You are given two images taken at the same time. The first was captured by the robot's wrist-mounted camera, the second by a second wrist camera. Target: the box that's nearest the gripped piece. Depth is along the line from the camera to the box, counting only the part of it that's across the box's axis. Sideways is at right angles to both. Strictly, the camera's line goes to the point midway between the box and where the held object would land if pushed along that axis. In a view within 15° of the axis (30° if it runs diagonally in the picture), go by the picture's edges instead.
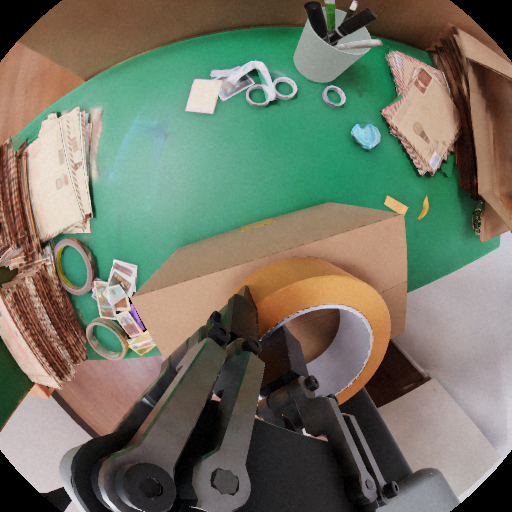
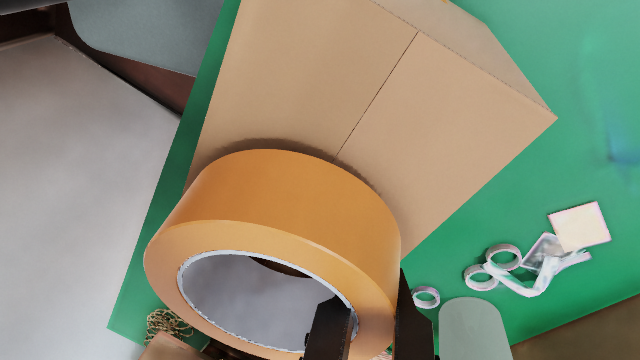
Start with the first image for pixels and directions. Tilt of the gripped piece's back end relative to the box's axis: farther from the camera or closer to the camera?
Closer
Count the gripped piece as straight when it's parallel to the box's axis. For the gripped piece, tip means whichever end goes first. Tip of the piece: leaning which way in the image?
Left
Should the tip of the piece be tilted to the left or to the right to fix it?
The tip should be tilted to the right.
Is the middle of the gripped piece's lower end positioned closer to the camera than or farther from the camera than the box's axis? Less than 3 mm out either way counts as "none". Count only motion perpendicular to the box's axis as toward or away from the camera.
none
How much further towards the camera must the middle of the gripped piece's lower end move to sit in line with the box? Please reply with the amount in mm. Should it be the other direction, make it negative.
-2
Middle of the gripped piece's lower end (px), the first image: (294, 330)
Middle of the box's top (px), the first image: (292, 326)
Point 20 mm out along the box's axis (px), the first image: (298, 342)
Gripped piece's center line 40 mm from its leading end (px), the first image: (313, 363)
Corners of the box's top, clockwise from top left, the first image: (129, 297), (404, 213), (404, 331), (194, 400)
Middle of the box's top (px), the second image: (292, 222)
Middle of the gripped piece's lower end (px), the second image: (291, 235)
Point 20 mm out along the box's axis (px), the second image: (281, 249)
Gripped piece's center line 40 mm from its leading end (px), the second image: (267, 305)
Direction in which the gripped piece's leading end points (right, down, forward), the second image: [0.21, -0.65, 0.73]
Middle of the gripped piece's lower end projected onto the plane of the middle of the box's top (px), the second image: (296, 224)
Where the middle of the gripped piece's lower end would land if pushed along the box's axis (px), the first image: (291, 324)
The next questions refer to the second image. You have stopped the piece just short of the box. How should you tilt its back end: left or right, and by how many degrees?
Left, 2°
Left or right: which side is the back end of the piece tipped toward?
Right
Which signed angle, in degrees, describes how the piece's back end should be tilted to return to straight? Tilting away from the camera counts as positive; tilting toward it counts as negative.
-5°
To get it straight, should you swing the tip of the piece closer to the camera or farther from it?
farther
